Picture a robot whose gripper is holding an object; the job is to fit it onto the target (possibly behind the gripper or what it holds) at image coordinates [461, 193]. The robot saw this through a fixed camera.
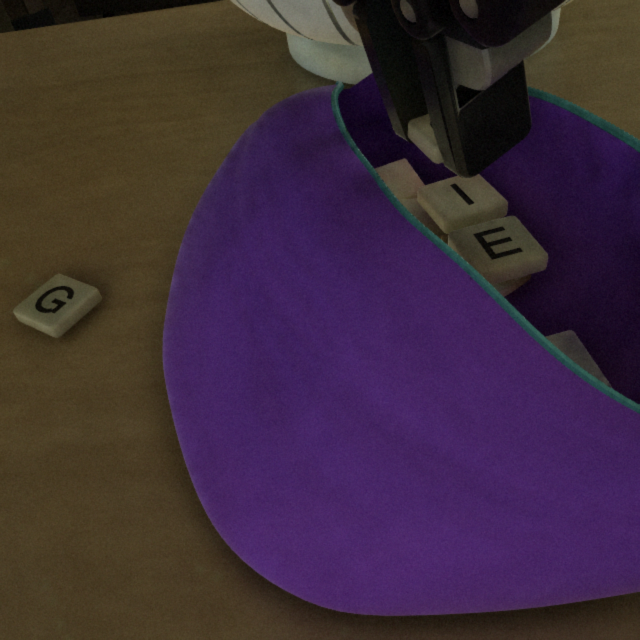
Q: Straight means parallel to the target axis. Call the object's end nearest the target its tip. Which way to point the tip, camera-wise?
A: Away from the camera.
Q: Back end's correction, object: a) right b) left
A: b
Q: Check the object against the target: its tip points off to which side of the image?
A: Left
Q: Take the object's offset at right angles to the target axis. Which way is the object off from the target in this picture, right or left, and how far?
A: Left, 3 mm
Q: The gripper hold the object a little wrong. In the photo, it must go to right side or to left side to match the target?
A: Right side
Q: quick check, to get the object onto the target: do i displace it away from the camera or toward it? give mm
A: away from the camera, 5 mm
